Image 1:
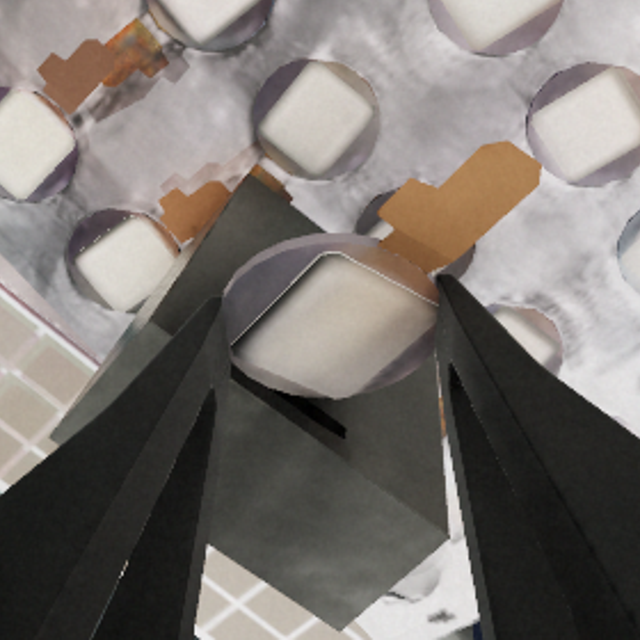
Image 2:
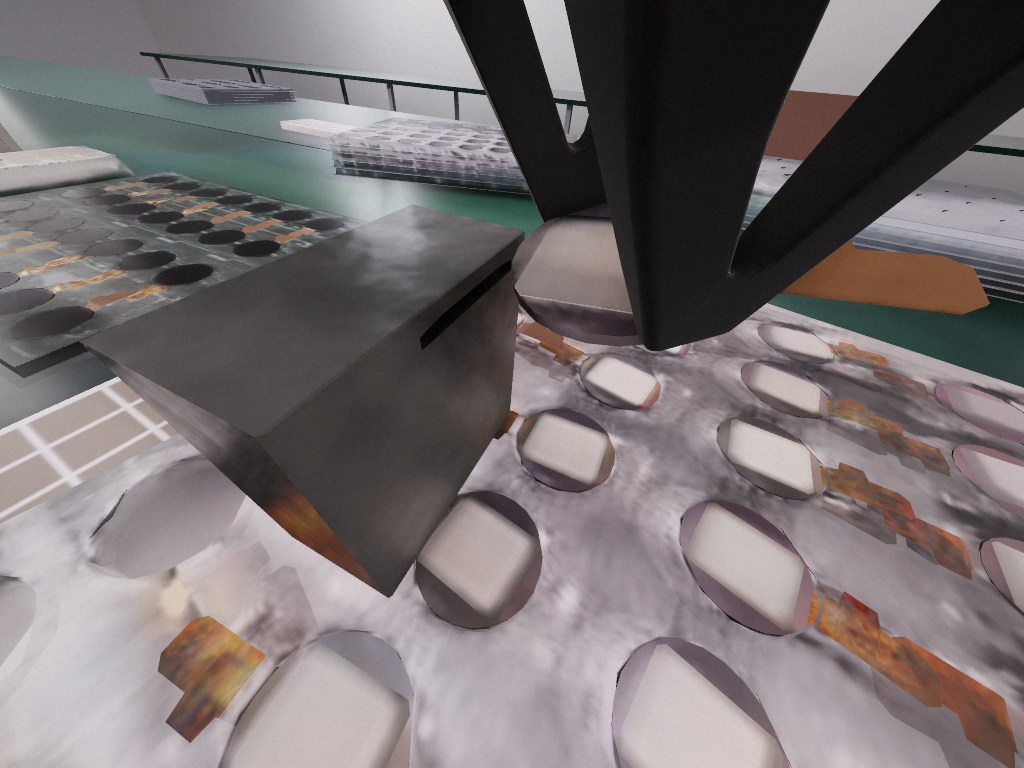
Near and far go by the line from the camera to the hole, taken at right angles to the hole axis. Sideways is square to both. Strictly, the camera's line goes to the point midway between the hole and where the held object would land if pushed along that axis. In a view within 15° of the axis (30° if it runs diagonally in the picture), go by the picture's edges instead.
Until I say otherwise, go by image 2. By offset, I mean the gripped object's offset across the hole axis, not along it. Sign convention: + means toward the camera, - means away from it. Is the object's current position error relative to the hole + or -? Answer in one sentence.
The error is +.

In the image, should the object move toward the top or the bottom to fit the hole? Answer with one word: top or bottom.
bottom

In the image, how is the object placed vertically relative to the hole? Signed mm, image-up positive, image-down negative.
+12 mm

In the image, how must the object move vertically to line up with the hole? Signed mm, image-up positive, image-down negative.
-12 mm

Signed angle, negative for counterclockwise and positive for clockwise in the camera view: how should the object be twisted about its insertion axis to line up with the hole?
14°

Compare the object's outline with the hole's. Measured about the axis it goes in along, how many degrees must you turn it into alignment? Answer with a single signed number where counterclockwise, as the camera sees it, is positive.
-14 degrees

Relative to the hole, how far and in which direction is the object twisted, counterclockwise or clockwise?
It's twisted 14° counterclockwise.

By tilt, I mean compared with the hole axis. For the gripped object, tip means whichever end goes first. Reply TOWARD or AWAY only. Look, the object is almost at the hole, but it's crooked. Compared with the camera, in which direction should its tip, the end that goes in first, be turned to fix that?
TOWARD

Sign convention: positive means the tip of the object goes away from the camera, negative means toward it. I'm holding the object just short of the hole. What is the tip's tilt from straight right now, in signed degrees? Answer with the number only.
3

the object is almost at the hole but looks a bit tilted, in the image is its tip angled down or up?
its tip is angled down.

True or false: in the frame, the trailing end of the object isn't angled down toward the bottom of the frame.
True

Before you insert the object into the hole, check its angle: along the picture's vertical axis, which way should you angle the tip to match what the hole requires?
Up
